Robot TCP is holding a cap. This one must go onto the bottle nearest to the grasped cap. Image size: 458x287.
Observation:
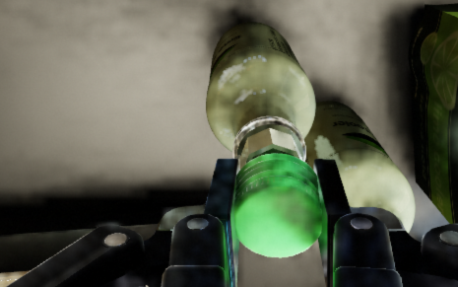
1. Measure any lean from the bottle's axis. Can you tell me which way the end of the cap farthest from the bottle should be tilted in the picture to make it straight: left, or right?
Right
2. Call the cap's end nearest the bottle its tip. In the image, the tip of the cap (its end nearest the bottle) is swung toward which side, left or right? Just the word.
right
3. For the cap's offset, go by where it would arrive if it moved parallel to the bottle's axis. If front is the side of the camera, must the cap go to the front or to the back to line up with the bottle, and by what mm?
To the front, 0.6 mm.
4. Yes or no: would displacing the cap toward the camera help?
Yes
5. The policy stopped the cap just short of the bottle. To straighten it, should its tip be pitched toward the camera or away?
Its tip should be pitched away from the camera.
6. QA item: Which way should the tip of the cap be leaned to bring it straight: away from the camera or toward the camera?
The tip should be leaned 9° away from the camera.
